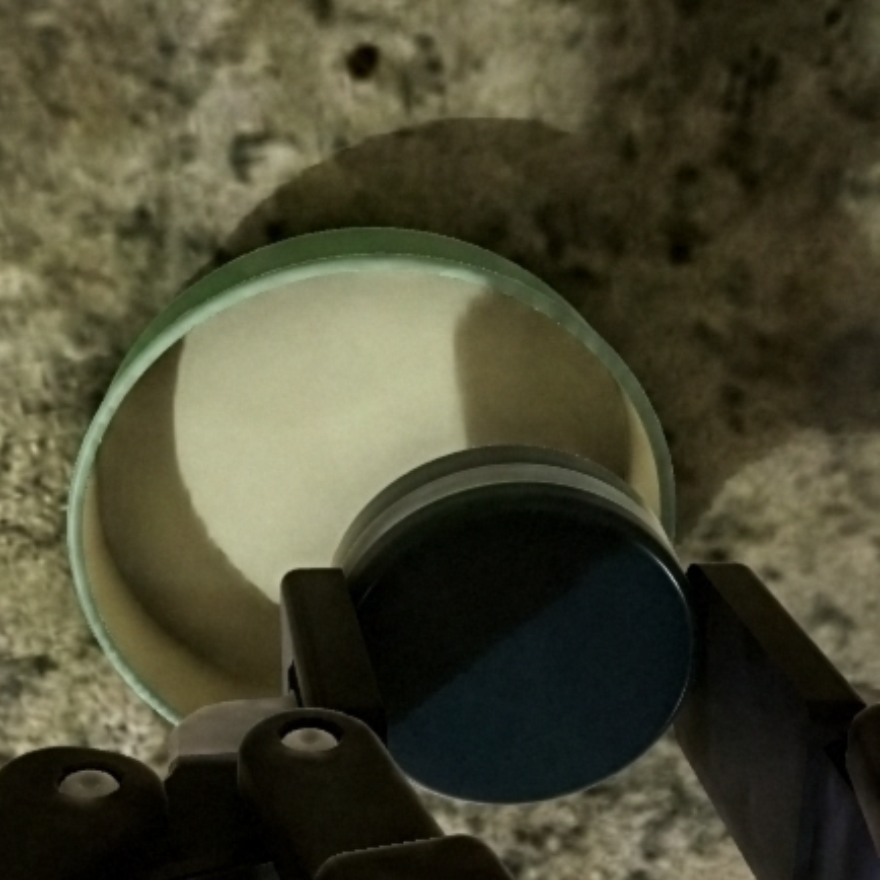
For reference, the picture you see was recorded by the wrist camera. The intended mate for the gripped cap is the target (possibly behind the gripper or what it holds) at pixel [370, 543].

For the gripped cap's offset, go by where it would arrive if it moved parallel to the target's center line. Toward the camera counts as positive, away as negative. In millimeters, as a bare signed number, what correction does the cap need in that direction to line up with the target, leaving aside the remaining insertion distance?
5
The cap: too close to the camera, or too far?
Too far
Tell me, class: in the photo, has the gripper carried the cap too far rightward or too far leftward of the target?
It has carried it too far rightward.
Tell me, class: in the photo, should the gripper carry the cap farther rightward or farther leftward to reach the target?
It should carry it farther leftward.
